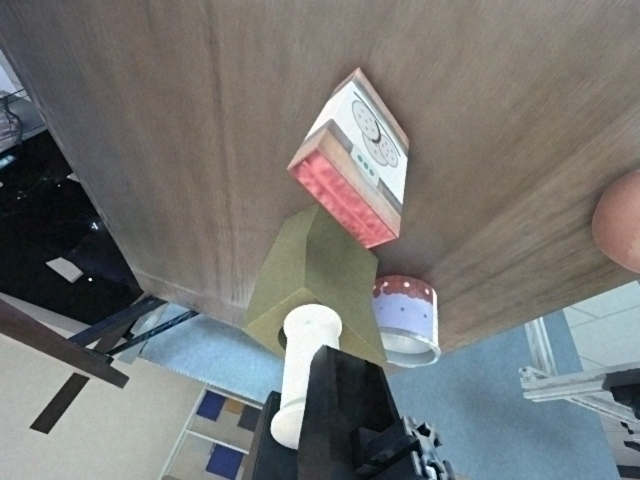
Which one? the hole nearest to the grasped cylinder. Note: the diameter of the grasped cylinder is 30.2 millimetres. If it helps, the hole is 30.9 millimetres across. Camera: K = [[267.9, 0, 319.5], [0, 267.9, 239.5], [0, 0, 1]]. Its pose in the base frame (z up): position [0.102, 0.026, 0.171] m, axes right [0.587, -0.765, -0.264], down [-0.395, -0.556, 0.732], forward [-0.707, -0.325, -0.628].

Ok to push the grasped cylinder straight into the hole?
No. Move the grasped cylinder 4 mm to the left and 14 mm further from the camera. Then slide it straight in.

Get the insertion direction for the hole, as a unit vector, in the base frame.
[-0.44, 0.00, -0.90]

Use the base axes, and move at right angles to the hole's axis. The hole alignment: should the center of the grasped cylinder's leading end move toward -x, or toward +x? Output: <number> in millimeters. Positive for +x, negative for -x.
-12

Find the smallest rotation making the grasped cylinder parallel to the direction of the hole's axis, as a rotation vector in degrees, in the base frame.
[0, 1, 0]

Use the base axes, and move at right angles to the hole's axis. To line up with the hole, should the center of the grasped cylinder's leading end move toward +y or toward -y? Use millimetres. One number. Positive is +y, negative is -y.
-6
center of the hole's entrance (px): (305,337)
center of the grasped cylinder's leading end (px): (312,325)
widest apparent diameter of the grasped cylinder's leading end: 58 px
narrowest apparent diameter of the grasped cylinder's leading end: 41 px
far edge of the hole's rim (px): (305,356)
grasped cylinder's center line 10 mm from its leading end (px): (312,341)
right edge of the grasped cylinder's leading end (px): (341,325)
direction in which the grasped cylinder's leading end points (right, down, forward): [-0.02, -0.49, 0.87]
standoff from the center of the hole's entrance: 4 mm
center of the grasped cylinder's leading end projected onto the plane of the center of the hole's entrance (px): (312,319)
